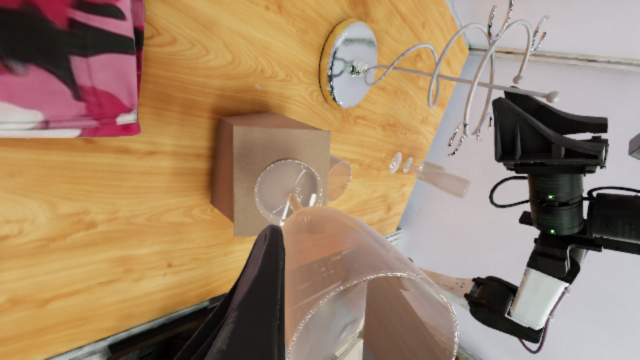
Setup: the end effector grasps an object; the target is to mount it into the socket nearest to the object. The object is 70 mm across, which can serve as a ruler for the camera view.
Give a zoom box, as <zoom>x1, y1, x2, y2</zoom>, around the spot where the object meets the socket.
<zoom>140, 30, 470, 360</zoom>
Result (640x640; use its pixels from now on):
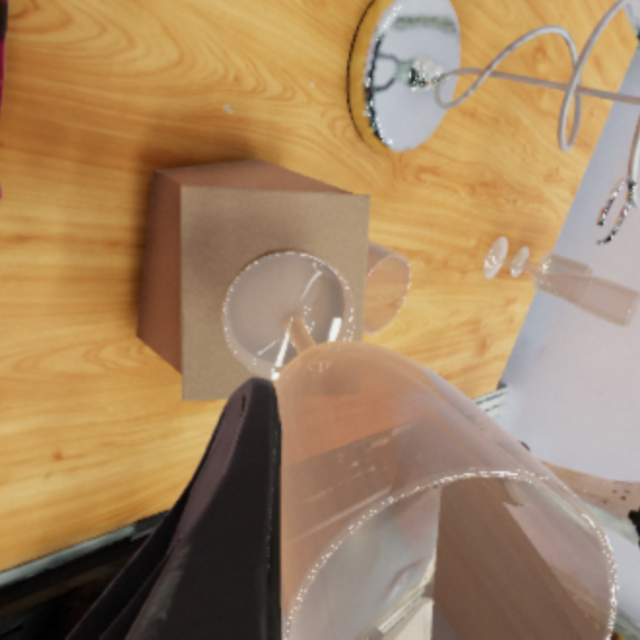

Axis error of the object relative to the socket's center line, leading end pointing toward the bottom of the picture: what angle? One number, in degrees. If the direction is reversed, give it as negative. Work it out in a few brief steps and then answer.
Leading end at (290, 317)
50 mm back along its center line: (303, 342)
If it were straight, that would be at (303, 343)
The difference has a component of 1.4 px toward the top of the picture
At about 2.21 px/mm, that's 1.4 / 2.21 = 0.6 mm
Its back end leans asin(0.6 / 50) = 1° that way, so its leading end points toward the bottom of the picture
Answer: 1

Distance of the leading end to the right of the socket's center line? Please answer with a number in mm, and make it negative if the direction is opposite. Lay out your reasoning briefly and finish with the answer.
Leading end at (290, 317), socket at (286, 307)
Gap along the axis ≈ 40.3 mm
Pushed straight in, it lands at (282, 301)
Its miss has a component of 4.0 px left
Scale that way ≈ 1.67 px/mm
Offset = 4.0 / 1.67 = 2.4 mm
Answer: -2.4
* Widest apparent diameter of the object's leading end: 134 px
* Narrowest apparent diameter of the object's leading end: 128 px
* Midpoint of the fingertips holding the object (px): (387, 432)
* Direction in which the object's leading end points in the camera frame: [-0.22, -0.17, 0.96]
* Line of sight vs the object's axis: 14°
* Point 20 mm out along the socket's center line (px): (290, 315)
